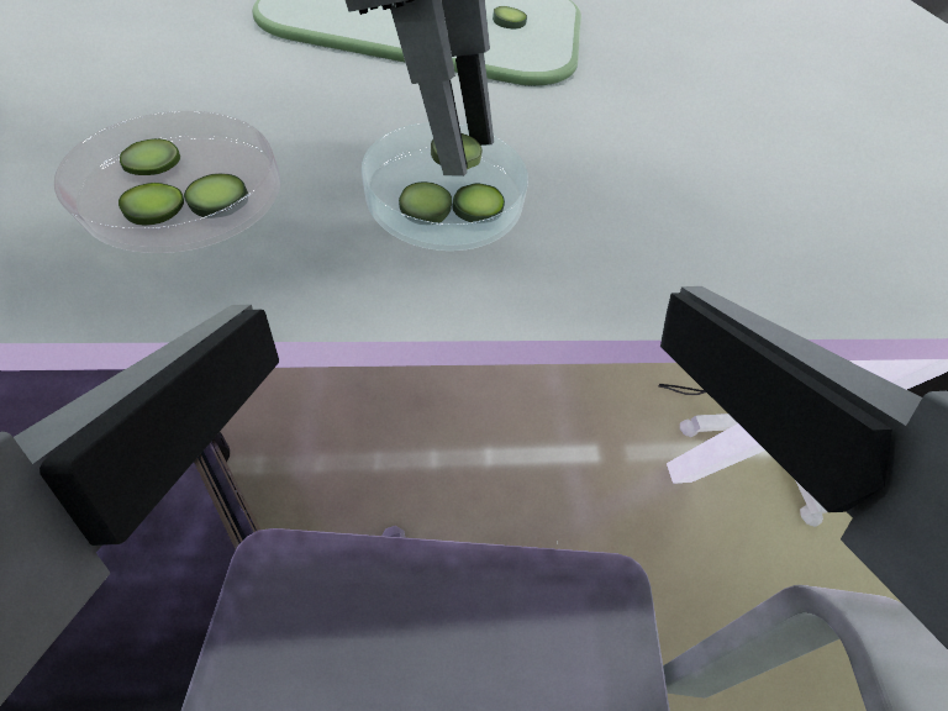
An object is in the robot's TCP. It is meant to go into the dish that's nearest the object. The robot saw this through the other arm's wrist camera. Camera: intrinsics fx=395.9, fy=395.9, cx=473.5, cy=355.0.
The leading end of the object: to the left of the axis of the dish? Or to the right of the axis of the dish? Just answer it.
right
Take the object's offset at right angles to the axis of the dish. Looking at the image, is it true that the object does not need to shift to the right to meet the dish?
Yes
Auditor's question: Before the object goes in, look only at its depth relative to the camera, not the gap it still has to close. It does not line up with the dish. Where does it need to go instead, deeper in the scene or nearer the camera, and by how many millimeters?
Nearer the camera, 10.2 mm
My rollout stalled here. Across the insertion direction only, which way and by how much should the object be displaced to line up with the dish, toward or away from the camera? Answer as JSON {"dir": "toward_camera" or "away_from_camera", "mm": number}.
{"dir": "toward_camera", "mm": 10.2}
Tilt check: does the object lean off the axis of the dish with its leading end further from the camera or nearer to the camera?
nearer
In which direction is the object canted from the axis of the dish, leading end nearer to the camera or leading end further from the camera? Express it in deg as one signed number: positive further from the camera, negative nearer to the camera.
-3
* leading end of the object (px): (457,155)
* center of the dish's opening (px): (446,168)
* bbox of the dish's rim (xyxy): [364, 123, 525, 223]
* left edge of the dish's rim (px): (365,161)
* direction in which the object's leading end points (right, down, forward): [-0.14, 0.55, 0.82]
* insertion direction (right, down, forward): [-0.09, 0.51, 0.85]
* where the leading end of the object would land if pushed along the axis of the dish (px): (456,158)
